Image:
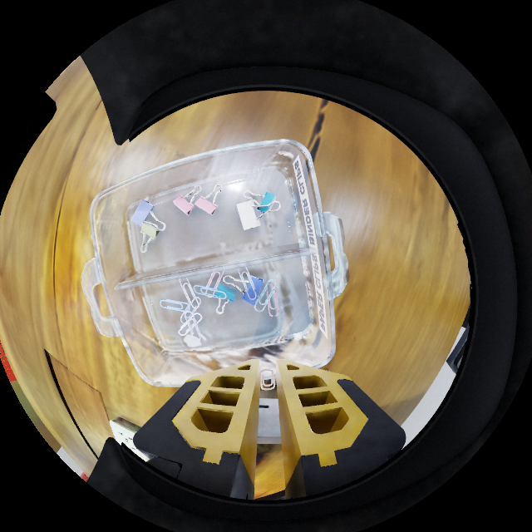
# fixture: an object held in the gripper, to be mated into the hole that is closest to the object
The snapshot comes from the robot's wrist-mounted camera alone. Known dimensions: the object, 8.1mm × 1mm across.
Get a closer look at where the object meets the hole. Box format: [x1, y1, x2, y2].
[220, 330, 320, 430]
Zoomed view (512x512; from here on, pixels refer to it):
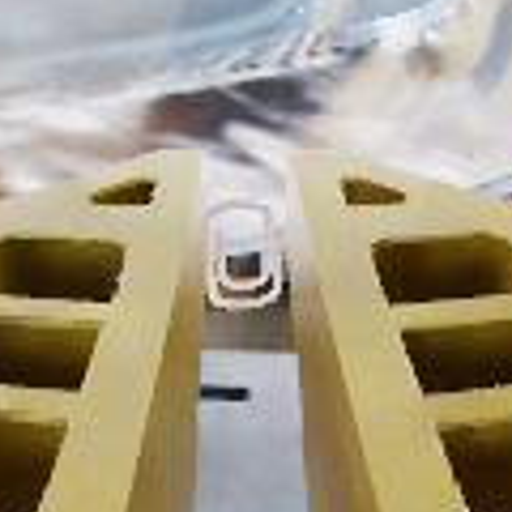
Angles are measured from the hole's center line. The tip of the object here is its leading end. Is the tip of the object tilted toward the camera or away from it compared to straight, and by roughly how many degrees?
Away from the camera, 5°
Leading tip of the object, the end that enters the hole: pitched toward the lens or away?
Away
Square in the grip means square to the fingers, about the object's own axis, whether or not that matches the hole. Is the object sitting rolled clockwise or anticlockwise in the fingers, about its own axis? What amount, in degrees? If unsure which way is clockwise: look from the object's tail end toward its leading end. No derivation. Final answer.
anticlockwise, 6 deg
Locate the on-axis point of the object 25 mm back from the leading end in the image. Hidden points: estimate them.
x=242, y=218
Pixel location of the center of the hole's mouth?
x=218, y=393
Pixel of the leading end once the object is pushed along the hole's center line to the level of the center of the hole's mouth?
x=219, y=392
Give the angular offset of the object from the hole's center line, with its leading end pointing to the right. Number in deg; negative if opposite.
6
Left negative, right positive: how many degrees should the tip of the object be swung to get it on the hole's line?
-6°
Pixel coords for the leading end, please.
x=245, y=305
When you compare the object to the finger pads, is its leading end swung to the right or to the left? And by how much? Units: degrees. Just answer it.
0 deg
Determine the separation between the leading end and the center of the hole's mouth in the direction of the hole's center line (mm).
33 mm
